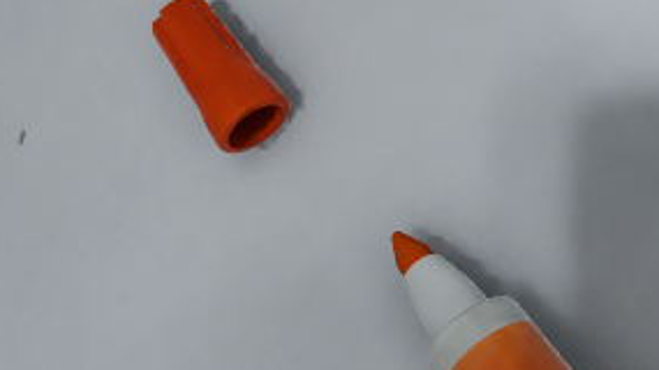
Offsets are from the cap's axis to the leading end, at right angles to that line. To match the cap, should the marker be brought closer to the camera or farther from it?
Farther
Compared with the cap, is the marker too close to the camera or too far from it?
Too close
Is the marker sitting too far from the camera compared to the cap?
No
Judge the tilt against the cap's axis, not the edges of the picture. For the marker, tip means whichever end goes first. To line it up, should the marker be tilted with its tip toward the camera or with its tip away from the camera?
Tilt it 12.3° with its tip toward the camera.
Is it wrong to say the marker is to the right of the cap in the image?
No
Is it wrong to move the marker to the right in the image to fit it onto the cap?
Yes
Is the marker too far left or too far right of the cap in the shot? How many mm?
Right, 8 mm
